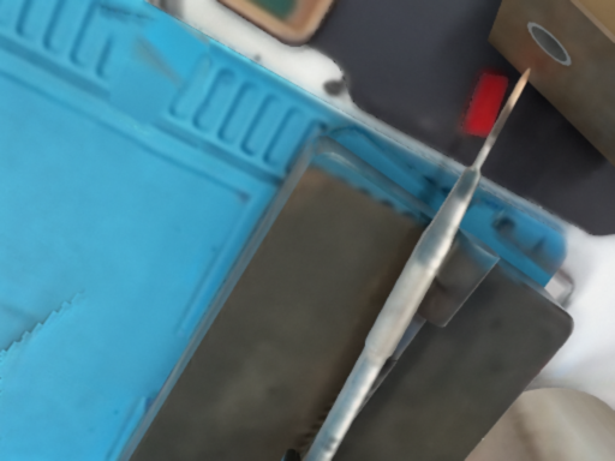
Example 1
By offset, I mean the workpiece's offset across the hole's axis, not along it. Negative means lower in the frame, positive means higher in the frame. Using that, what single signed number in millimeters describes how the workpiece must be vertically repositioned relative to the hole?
+1 mm
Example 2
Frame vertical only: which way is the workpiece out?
Toward the bottom
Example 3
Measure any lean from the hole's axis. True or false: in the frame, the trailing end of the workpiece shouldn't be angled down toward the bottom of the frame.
True
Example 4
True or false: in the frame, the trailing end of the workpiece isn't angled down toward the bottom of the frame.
False
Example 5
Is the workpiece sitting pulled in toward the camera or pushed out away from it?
Pushed out away from the camera, 8 mm.
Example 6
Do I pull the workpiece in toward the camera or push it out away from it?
Pull it in toward the camera, 8 mm.
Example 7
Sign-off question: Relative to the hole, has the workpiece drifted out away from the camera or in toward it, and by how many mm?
Out away from the camera, 8 mm
